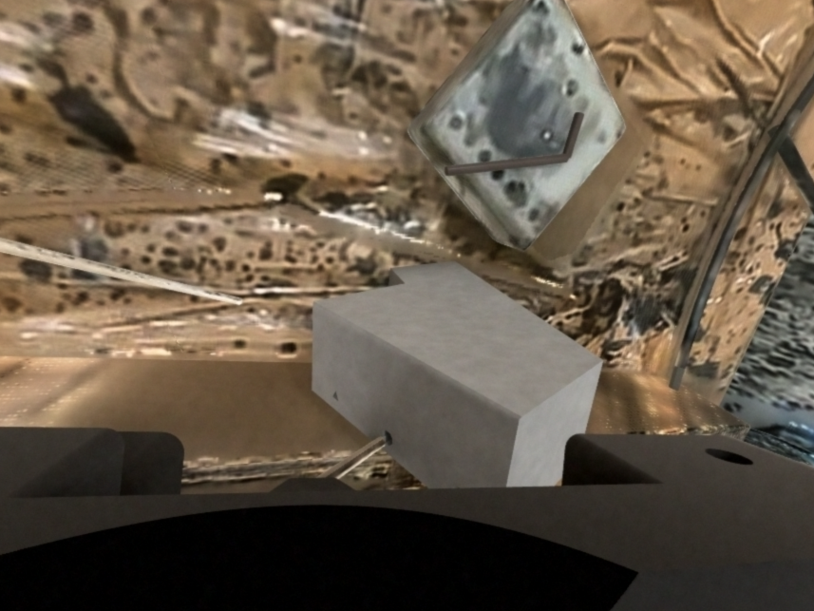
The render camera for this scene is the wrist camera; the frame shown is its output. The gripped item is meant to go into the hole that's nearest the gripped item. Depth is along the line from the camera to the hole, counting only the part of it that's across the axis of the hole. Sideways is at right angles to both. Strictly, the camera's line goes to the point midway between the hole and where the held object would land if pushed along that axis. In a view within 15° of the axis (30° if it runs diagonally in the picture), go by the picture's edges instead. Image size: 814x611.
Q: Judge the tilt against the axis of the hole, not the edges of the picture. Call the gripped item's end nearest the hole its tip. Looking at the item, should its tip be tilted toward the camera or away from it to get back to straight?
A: toward
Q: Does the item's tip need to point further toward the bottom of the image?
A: Yes
